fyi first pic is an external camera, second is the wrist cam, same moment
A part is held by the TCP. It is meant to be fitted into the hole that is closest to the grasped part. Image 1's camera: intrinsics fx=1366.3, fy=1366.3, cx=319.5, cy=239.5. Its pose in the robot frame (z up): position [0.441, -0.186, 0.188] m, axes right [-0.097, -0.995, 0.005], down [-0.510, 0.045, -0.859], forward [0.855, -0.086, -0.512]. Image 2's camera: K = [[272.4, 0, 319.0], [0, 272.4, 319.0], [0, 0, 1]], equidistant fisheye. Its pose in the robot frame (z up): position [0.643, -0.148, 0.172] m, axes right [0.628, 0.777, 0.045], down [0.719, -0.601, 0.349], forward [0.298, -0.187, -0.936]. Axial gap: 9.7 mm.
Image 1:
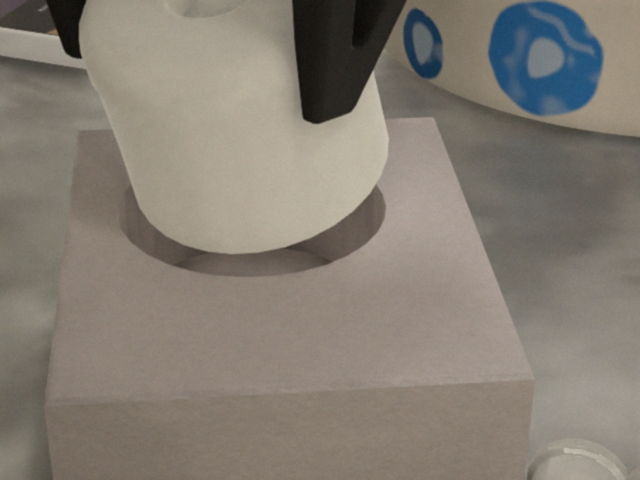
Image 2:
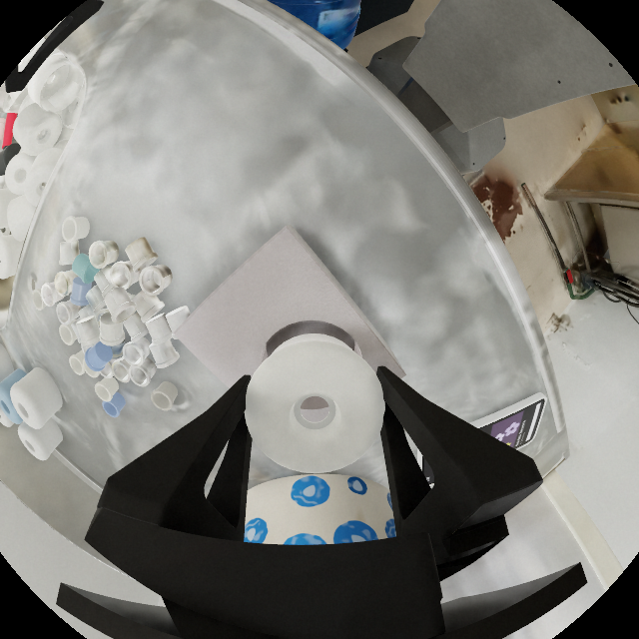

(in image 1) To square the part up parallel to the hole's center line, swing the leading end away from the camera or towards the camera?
Towards

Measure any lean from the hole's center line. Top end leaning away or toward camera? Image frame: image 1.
toward

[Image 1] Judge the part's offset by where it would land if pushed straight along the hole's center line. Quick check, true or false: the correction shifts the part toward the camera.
True

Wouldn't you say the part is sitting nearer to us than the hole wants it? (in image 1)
No
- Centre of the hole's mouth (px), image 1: [252, 205]
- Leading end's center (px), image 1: [259, 156]
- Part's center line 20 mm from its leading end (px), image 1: [240, 89]
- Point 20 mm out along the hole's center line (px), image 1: [250, 124]
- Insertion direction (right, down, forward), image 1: [-0.01, 0.86, 0.51]
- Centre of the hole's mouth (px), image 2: [311, 369]
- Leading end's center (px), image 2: [313, 385]
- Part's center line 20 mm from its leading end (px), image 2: [314, 396]
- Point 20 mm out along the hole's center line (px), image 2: [312, 389]
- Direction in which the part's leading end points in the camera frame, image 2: [-0.03, -0.02, 1.00]
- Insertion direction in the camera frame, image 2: [-0.04, -0.35, 0.94]
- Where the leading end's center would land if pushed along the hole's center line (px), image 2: [313, 376]
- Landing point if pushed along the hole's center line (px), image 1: [260, 195]
